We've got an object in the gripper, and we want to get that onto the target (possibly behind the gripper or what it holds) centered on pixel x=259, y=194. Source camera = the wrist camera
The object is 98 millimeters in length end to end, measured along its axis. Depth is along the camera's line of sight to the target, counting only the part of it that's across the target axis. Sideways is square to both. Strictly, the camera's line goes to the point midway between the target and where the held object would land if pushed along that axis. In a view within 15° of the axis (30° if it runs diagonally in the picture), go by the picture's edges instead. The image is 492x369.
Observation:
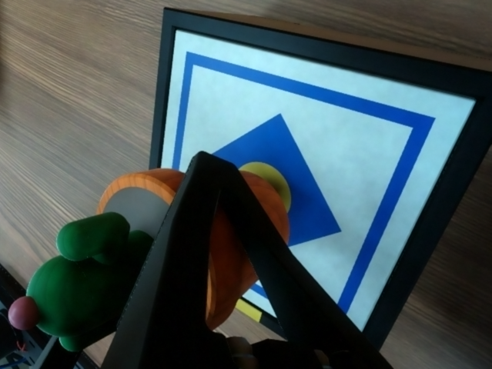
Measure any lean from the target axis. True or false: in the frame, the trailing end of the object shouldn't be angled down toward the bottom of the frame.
False

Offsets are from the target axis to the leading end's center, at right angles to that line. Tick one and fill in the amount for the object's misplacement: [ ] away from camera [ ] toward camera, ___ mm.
Away from camera, 4.7 mm

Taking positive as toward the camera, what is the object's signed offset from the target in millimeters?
-4.7 mm

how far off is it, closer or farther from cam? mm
farther, 4.7 mm

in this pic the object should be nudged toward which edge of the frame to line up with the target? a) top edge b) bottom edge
a
